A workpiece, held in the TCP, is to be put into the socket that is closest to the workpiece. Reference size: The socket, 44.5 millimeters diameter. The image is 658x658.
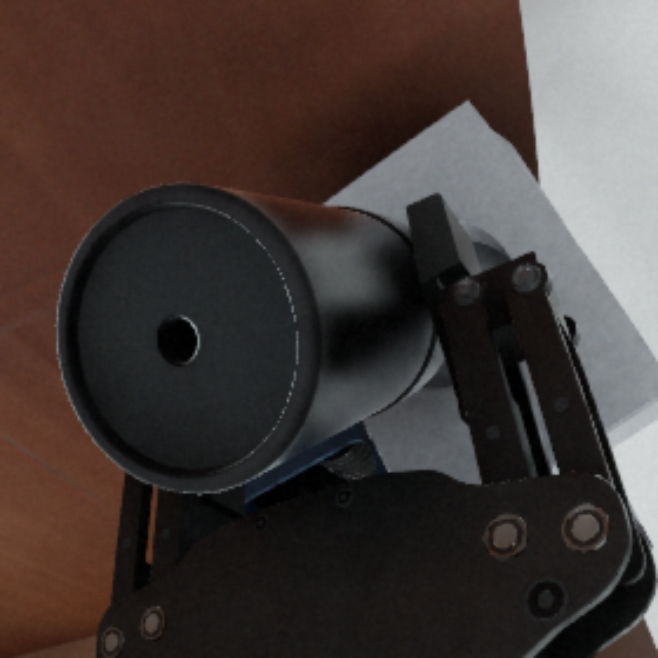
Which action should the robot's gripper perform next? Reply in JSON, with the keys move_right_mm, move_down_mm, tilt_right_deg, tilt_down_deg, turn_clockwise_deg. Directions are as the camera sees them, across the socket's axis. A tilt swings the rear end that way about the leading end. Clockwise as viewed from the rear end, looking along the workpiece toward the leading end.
{"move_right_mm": 8.4, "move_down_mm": -8.4, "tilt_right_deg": -4, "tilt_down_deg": -18, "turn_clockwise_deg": 0}
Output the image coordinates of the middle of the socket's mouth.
(434, 301)
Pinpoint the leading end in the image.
(360, 310)
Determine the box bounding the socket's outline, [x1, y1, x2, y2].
[354, 219, 520, 388]
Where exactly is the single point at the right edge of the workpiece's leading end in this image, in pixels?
(456, 298)
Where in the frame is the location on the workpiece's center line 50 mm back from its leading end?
(258, 326)
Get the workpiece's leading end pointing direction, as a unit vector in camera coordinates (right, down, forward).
[0.34, -0.13, 0.93]
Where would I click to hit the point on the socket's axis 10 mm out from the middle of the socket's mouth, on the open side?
(421, 291)
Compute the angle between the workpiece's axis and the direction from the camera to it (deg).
19 degrees
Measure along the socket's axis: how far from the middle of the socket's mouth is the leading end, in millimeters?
27.2 mm
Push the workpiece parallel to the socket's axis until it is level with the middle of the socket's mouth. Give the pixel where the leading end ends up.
(404, 337)
